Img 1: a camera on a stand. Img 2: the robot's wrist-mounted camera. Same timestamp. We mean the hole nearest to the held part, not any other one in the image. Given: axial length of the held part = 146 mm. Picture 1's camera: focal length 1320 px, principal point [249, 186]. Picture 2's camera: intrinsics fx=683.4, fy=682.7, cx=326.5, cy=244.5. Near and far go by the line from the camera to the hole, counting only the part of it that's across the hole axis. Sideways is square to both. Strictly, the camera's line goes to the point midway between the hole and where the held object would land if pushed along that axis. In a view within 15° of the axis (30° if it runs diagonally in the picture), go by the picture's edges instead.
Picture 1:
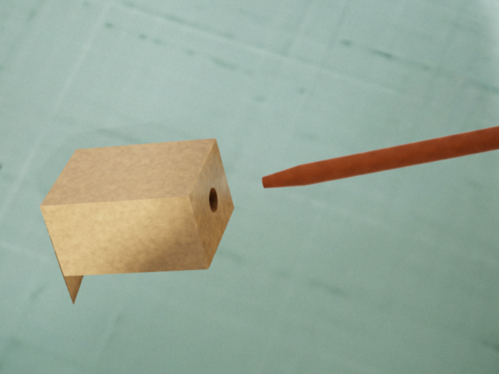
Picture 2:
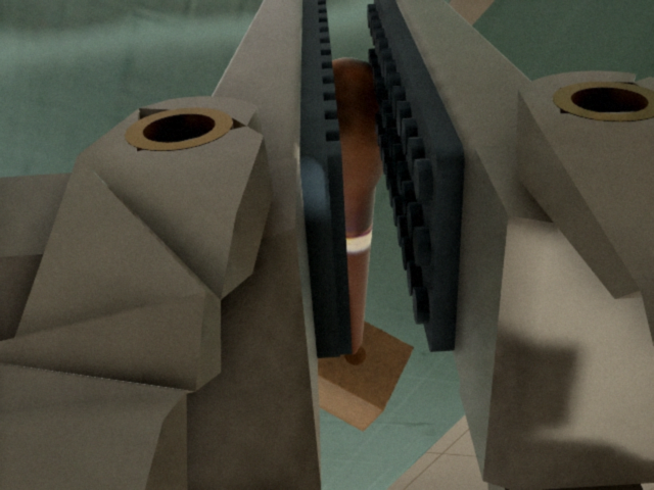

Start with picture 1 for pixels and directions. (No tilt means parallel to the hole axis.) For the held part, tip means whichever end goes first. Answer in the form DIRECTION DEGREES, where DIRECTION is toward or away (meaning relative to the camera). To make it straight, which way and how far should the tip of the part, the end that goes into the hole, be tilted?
away 3
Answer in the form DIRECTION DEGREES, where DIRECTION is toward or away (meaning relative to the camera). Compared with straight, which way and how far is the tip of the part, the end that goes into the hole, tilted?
toward 3
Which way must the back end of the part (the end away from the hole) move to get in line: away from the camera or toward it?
Toward it
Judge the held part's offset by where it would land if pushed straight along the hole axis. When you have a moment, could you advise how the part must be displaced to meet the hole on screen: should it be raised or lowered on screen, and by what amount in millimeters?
Lowered, 4.2 mm
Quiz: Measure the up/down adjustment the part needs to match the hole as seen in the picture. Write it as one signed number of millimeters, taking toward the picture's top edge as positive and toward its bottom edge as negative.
-4.2 mm
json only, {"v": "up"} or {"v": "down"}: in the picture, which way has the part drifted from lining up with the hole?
{"v": "up"}
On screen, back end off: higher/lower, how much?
Higher, 7°
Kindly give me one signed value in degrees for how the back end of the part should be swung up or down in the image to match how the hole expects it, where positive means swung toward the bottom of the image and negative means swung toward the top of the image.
+7°
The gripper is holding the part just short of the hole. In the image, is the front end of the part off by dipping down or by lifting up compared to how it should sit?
down
